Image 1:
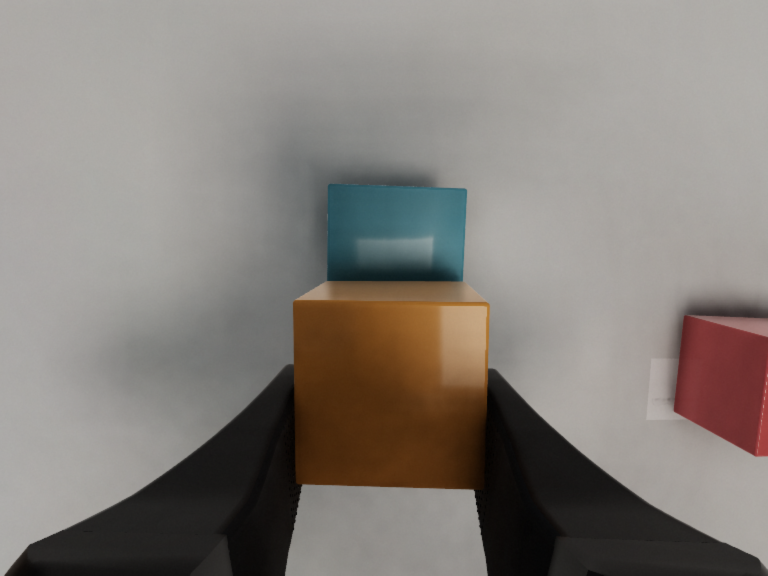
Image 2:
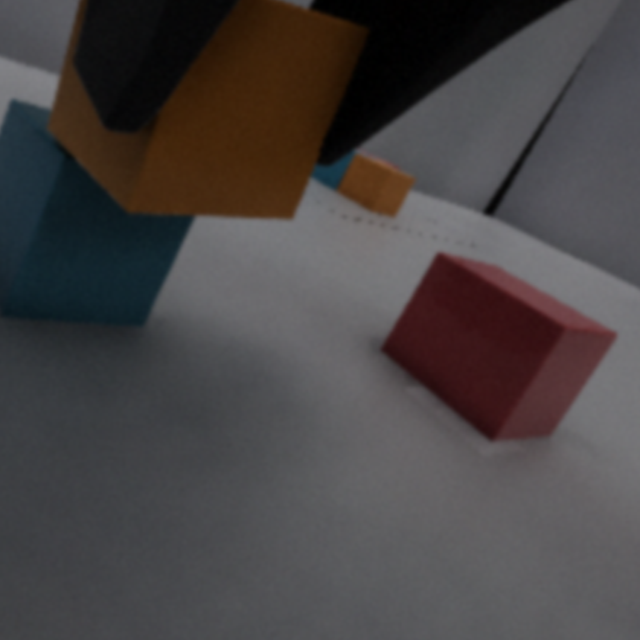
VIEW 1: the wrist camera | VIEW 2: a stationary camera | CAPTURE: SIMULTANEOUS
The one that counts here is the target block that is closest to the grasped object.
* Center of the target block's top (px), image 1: (396, 255)
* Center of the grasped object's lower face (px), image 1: (394, 349)
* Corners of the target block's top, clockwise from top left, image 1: (327, 182), (468, 187), (462, 325), (325, 323)
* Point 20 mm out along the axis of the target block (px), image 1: (405, 259)
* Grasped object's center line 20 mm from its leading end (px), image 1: (392, 369)
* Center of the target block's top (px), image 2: (105, 142)
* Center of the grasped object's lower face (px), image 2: (163, 172)
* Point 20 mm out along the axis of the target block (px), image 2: (136, 69)
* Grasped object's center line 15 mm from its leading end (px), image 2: (184, 106)
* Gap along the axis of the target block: 4 mm
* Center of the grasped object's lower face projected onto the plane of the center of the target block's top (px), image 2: (156, 187)
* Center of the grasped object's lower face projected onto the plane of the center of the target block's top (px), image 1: (393, 346)

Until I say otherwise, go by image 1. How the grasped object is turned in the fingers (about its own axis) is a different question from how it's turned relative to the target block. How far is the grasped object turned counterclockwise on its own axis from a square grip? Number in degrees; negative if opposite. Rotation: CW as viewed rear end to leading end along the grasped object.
1

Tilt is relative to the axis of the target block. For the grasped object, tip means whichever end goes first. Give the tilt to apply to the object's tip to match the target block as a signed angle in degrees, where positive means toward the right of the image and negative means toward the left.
-8°

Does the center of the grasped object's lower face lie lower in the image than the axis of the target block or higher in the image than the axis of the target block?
Lower

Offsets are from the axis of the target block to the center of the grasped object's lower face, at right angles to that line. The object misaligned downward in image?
Yes

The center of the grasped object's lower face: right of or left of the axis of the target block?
Left

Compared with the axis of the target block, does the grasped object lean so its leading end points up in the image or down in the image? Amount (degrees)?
0 degrees

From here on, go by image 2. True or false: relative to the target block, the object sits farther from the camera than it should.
False
